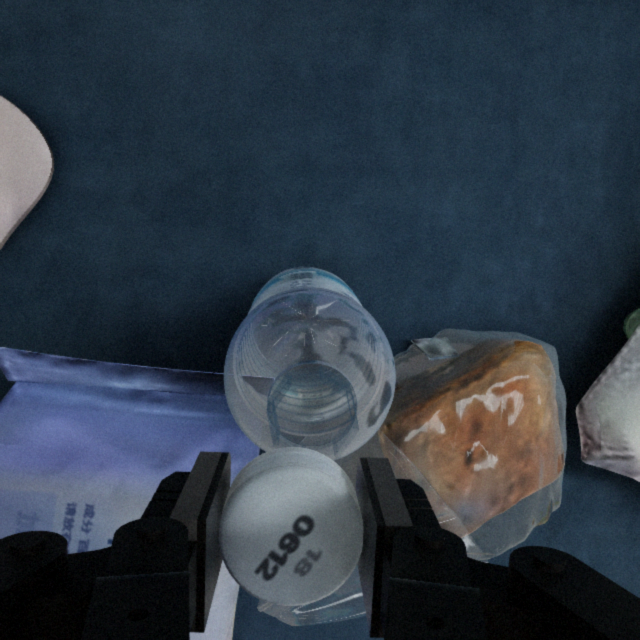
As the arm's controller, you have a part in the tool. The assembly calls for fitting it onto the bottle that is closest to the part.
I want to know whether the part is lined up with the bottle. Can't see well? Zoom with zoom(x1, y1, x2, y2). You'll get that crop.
zoom(120, 280, 460, 620)
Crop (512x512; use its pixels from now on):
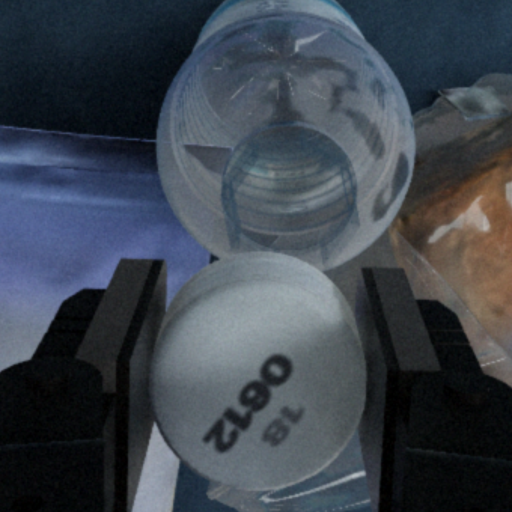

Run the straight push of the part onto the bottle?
Not yet. Tilt the part's back end 5° further from the camera, pivoting on its leading end. Move the part 5.8 mm to the right and 12.5 mm nearer to the camera. Then slide it straight on.

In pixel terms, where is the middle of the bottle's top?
(290, 212)

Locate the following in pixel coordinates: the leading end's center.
(259, 345)

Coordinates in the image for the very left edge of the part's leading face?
(159, 349)

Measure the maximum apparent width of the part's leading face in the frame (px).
198 px

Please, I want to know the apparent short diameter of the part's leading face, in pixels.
191 px

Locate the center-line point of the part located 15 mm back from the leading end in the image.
(258, 386)

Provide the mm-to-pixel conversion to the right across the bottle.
5.6

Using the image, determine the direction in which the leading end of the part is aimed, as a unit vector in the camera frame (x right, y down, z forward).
[-0.03, -0.08, 1.00]

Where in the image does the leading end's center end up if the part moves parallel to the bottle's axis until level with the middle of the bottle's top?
(260, 280)
